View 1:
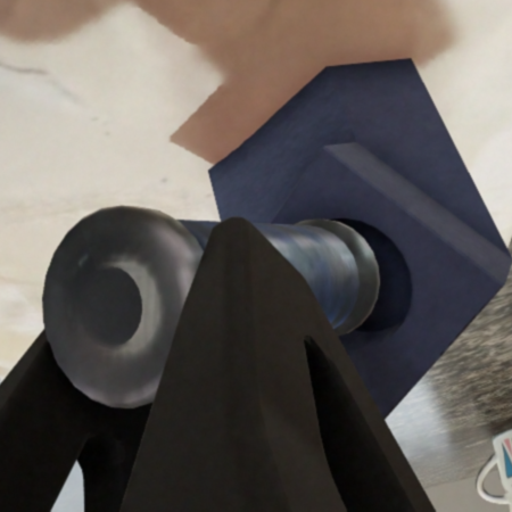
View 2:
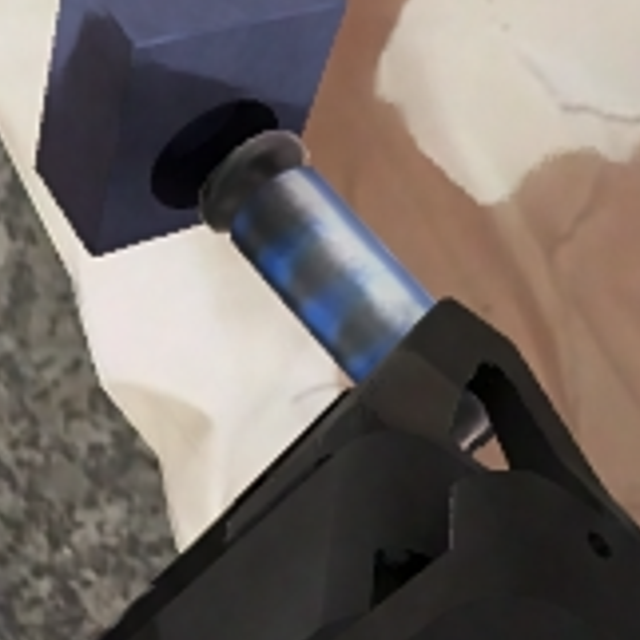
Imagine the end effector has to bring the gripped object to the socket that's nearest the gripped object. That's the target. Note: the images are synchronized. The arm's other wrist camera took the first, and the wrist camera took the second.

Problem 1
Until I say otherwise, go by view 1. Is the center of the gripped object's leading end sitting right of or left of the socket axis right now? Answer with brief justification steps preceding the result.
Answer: Leading end at (324, 277), socket at (344, 284)
Gap along the axis ≈ 4.8 mm
Pushed straight in, it lands at (332, 272)
Its miss has a component of 11.6 px left
Scale that way ≈ 5.36 px/mm
Offset = 11.6 / 5.36 = 2.2 mm
=> Left
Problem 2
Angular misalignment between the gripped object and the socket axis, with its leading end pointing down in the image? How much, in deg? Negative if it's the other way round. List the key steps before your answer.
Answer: Leading end at (324, 277)
50 mm back along its center line: (158, 299)
If it were straight, that would be at (182, 373)
The difference has a component of 67.6 px up in the image
At about 8.83 px/mm, that's 67.6 / 8.83 = 7.7 mm
Its rear end leans asin(7.7 / 50) = 9° that way, so its leading end points down in the image
=> 9
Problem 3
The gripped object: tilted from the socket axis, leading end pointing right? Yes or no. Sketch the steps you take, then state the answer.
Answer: Leading end at (324, 277)
50 mm back along its center line: (158, 299)
If it were straight, that would be at (182, 373)
The difference has a component of 26.8 px left
At about 7.9 px/mm, that's 26.8 / 7.9 = 3.4 mm
Its rear end leans asin(3.4 / 50) = 4° that way, so its leading end points right
=> Yes
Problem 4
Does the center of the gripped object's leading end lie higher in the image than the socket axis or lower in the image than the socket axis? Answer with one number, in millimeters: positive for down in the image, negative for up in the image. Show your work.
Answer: Leading end at (324, 277), socket at (344, 284)
Gap along the axis ≈ 4.8 mm
Pushed straight in, it lands at (332, 272)
Its miss has a component of 11.1 px up in the image
Scale that way ≈ 5.4 px/mm
Offset = 11.1 / 5.4 = 2.1 mm
=> -2.1
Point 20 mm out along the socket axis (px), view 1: (307, 312)
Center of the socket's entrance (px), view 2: (215, 155)
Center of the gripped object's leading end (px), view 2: (244, 172)
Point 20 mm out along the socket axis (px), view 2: (278, 240)
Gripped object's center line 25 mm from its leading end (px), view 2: (340, 282)
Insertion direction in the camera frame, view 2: [-0.58, -0.71, 0.38]
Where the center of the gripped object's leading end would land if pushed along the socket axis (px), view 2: (229, 153)
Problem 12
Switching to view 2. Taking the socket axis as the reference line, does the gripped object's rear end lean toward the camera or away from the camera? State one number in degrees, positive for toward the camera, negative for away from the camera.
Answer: -9
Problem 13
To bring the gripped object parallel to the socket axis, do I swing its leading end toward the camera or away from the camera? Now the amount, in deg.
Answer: Away, 9°
